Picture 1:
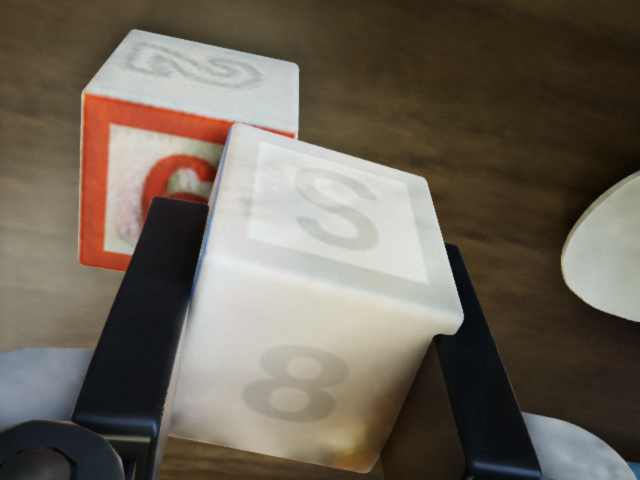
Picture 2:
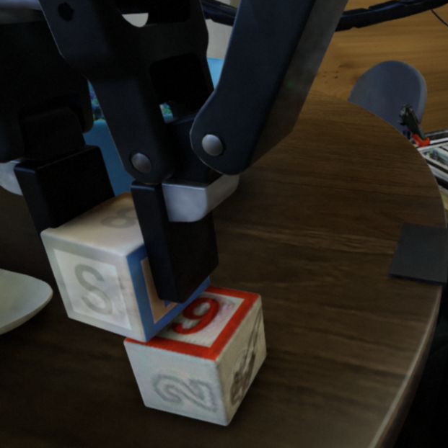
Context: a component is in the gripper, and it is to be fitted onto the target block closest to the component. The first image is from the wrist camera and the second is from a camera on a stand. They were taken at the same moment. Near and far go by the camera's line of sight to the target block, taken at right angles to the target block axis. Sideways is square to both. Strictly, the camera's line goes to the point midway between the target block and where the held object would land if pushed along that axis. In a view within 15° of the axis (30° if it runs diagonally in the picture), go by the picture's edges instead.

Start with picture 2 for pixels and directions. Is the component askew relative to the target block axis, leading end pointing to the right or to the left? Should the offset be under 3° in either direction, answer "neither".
neither

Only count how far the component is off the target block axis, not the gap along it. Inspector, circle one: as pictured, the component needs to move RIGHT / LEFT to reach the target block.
Right

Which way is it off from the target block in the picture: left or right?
Left

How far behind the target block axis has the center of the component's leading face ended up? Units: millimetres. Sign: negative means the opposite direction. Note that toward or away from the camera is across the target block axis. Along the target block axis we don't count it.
12.3

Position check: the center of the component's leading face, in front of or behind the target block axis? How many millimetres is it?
12.3 mm behind

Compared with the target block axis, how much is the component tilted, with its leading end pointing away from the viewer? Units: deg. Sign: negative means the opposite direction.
-0.8

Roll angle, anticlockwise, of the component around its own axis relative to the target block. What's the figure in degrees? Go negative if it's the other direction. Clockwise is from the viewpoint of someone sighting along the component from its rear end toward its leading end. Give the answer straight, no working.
-6.4

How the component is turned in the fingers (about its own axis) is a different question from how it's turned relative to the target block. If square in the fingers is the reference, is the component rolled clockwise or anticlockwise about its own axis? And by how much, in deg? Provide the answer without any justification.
6.2° clockwise
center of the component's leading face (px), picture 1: (301,230)
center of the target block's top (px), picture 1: (181,203)
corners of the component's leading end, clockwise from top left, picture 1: (232,117), (428,176), (356,321), (185,279)
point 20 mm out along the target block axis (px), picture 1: (157,286)
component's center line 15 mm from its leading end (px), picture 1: (301,294)
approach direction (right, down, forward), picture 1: [-0.03, -0.55, 0.83]
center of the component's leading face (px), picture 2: (144,301)
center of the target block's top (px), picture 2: (196,315)
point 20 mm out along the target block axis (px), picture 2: (185,262)
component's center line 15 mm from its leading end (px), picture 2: (133,261)
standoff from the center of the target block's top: 1.5 mm
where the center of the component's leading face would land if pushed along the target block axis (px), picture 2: (145,304)
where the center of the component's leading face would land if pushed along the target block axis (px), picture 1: (301,224)

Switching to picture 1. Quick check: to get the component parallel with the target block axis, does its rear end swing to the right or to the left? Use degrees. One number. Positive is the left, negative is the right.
-0.5

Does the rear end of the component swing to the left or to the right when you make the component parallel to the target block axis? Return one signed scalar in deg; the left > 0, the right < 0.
-0.5

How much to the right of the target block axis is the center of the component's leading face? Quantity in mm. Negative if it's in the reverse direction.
18.0
